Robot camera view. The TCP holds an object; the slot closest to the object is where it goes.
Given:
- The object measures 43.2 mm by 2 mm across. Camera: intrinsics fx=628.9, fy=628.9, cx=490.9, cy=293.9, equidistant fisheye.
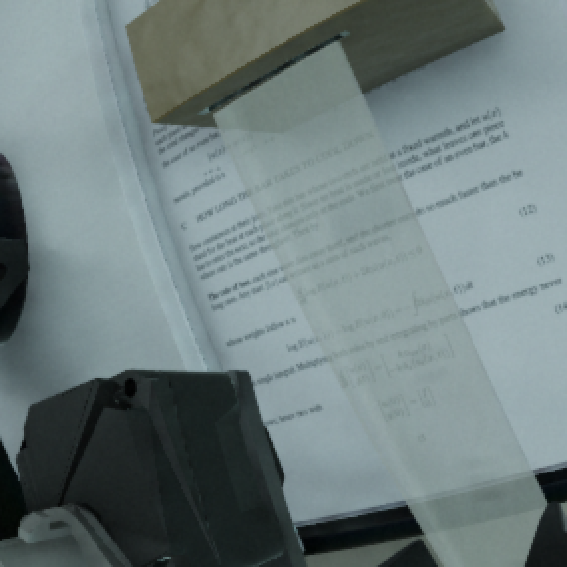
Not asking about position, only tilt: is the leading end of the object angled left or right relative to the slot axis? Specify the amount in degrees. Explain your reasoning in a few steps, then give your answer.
Leading end at (271, 79)
50 mm back along its center line: (348, 250)
If it were straight, that would be at (336, 256)
The difference has a component of 13.0 px right
At about 3.84 px/mm, that's 13.0 / 3.84 = 3.4 mm
Its rear end leans asin(3.4 / 50) = 4° that way, so its leading end points left
=> left, 4°
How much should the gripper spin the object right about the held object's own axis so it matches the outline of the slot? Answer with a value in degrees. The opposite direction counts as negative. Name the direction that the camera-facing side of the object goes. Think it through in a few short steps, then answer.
Across its leading end, its midline runs from (214, 114) to (338, 40)
Matched to the slot, that would run from (210, 115) to (341, 41)
So it's rolled about 6° left
=> 6
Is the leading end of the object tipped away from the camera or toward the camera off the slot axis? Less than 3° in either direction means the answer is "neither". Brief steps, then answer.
If it were straight, the object would be seen about 71° from end-on
It's seen about 78° from end-on
Its rear end leans 78 - 71 = 7° away from the camera, so its leading end points toward the camera
=> toward
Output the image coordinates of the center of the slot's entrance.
(269, 74)
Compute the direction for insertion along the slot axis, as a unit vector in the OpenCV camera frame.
[-0.36, -0.93, -0.11]
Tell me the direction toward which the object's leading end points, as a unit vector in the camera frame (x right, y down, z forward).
[-0.39, -0.89, -0.25]
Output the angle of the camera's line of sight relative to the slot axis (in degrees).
70°
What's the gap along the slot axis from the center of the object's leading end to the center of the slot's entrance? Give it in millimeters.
1.5 mm
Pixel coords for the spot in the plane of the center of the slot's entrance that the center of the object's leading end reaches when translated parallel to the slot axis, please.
(270, 74)
